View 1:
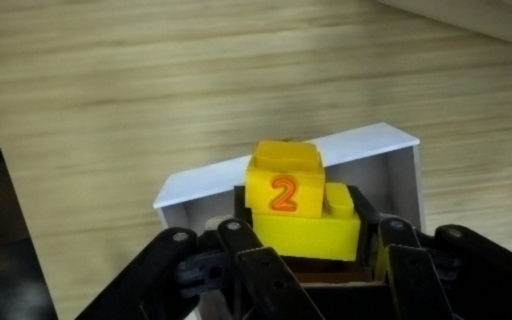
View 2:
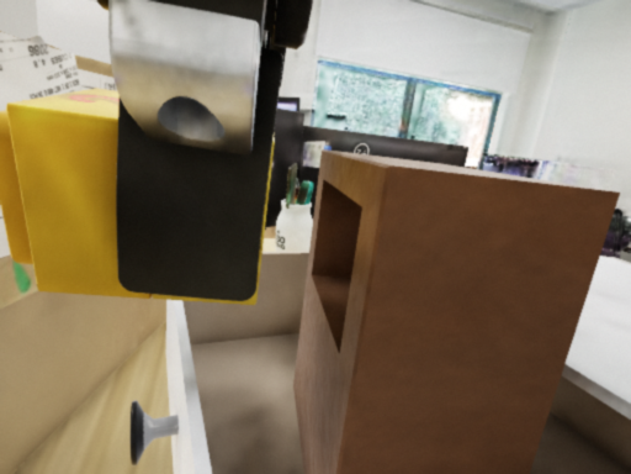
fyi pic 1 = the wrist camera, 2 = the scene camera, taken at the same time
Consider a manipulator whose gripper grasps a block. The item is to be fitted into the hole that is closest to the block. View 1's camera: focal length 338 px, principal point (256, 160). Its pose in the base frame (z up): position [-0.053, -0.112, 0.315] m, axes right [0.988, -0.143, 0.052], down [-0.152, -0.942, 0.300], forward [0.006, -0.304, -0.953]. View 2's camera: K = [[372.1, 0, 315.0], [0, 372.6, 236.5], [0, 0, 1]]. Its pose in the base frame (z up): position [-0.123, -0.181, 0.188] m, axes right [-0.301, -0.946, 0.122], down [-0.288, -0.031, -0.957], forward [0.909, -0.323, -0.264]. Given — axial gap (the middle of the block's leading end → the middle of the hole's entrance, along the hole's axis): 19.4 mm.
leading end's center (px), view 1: (298, 237)
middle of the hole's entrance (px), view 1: (309, 253)
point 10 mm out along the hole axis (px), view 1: (310, 236)
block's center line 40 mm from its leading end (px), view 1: (304, 157)
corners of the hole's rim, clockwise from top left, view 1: (260, 237), (344, 236), (366, 271), (266, 274)
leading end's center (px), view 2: (265, 189)
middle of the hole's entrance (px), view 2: (330, 250)
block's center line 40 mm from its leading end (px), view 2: (78, 167)
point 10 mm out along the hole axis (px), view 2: (294, 247)
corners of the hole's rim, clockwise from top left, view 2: (323, 178), (362, 206), (339, 355), (311, 275)
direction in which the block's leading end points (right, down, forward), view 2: [0.98, 0.10, 0.17]
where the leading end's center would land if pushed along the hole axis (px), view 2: (346, 197)
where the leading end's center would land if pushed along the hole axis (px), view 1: (295, 272)
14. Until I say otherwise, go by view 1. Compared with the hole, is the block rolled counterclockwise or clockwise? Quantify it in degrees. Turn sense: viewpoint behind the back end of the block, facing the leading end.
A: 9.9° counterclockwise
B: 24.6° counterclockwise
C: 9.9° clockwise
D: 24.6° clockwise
C
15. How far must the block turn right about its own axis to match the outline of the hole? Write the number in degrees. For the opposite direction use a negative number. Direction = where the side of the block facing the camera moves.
9.9
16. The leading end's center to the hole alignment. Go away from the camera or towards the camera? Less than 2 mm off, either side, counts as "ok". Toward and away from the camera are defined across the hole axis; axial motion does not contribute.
away
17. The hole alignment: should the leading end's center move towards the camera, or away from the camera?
away
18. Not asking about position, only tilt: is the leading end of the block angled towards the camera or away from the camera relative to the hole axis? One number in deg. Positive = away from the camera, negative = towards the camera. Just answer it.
0.9
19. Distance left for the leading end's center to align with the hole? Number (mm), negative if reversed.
-6.1
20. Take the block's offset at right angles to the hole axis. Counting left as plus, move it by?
-6.1 mm
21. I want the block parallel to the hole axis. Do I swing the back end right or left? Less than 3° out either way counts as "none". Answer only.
none
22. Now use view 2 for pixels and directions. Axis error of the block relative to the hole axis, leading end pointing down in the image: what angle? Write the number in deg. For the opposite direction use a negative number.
0.9
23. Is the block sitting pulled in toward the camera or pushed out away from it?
Pulled in toward the camera, 13.8 mm.
